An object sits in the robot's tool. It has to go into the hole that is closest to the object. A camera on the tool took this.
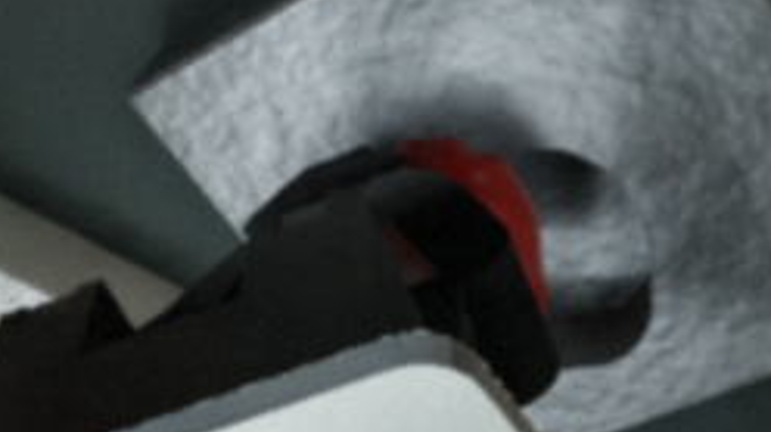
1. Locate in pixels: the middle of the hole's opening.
[518, 269]

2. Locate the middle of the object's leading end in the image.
[410, 259]

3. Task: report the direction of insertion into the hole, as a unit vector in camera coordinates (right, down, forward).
[0.15, -0.43, 0.89]

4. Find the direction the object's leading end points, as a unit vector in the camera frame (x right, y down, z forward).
[0.02, -0.44, 0.90]

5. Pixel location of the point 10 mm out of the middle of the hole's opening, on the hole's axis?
[513, 302]

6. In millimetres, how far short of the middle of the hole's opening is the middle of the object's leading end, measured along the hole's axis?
10 mm

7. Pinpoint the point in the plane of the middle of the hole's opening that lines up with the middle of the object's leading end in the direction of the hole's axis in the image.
[418, 229]

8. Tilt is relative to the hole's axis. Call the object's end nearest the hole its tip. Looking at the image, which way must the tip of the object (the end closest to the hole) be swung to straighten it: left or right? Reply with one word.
right

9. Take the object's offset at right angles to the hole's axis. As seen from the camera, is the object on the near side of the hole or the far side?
near

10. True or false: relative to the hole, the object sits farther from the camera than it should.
False
